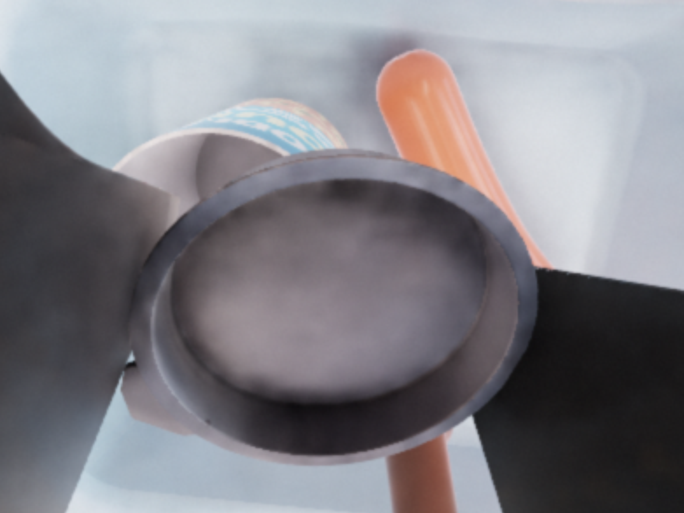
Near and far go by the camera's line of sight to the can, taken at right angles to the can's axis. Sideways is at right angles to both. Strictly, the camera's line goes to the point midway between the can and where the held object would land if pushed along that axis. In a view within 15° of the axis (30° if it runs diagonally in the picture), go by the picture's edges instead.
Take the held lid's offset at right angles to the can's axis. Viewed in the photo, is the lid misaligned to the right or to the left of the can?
Right

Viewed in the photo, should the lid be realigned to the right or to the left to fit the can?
Left

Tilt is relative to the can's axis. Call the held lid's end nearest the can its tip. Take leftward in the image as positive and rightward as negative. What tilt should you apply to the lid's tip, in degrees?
-12°

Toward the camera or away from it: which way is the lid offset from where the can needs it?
Toward

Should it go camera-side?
No.

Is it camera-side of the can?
Yes.

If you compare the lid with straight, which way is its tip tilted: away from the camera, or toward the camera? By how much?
Toward the camera, 9 degrees

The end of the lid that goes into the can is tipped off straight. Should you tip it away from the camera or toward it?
away
